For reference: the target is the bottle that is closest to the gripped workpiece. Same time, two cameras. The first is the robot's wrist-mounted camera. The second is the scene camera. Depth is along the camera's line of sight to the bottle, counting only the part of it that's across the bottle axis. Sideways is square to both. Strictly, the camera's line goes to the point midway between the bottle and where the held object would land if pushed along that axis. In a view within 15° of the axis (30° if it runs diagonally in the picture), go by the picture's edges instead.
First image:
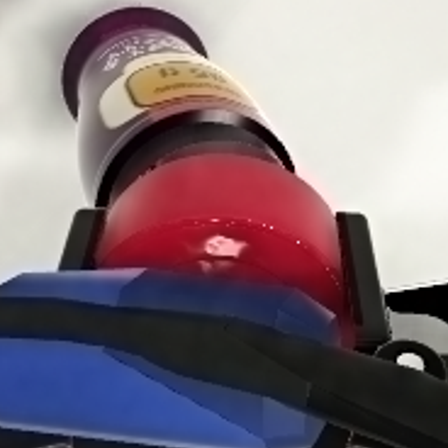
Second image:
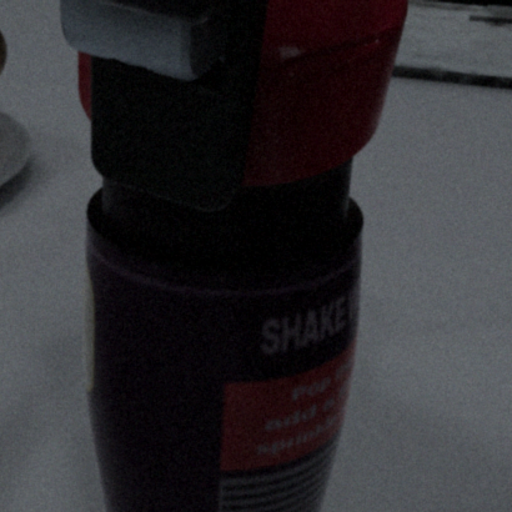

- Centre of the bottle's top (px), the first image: (211, 230)
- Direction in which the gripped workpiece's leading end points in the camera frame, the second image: [-0.03, 0.70, 0.71]
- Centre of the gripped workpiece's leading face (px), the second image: (229, 89)
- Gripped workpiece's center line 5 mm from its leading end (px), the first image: (221, 269)
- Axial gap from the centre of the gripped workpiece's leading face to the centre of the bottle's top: 10.0 mm
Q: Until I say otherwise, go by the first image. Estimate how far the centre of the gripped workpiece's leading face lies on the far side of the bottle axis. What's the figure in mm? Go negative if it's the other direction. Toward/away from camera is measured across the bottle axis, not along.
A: +0.1
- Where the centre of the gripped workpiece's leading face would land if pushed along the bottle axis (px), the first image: (211, 230)
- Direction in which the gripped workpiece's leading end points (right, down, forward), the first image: [-0.01, -0.51, 0.86]
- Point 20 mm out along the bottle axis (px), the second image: (231, 28)
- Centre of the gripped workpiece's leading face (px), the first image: (222, 253)
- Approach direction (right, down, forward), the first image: [-0.30, -0.36, 0.89]
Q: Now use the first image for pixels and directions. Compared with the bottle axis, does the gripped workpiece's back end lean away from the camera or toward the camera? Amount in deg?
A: 2.3° away
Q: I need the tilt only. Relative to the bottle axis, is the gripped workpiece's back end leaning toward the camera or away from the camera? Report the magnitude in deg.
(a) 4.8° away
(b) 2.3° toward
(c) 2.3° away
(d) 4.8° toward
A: c
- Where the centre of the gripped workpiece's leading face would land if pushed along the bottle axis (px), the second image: (227, 146)
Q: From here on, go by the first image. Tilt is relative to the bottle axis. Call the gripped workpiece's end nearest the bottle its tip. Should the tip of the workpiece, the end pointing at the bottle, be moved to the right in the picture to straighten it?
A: No
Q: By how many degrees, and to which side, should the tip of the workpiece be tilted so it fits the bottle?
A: 18.6° to the left
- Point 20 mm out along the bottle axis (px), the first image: (235, 278)
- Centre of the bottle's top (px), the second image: (226, 146)
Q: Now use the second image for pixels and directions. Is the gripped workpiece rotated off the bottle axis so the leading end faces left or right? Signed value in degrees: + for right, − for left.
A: -3.4
